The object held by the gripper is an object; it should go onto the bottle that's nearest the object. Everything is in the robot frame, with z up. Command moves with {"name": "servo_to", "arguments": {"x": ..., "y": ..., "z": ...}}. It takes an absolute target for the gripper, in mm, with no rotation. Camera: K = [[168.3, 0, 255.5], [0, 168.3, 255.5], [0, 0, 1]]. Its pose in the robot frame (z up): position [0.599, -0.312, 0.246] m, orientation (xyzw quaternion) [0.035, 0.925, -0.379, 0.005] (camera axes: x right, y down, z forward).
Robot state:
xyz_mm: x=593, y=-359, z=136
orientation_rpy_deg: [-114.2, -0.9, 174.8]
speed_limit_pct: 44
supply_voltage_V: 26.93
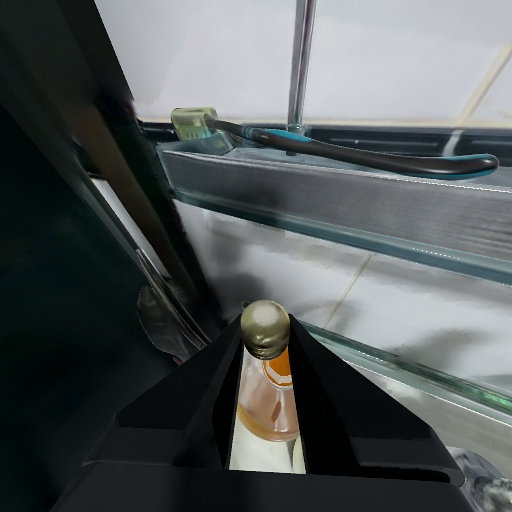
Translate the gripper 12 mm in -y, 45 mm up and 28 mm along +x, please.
{"name": "servo_to", "arguments": {"x": 621, "y": -371, "z": 181}}
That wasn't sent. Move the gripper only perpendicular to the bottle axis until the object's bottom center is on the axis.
{"name": "servo_to", "arguments": {"x": 583, "y": -348, "z": 136}}
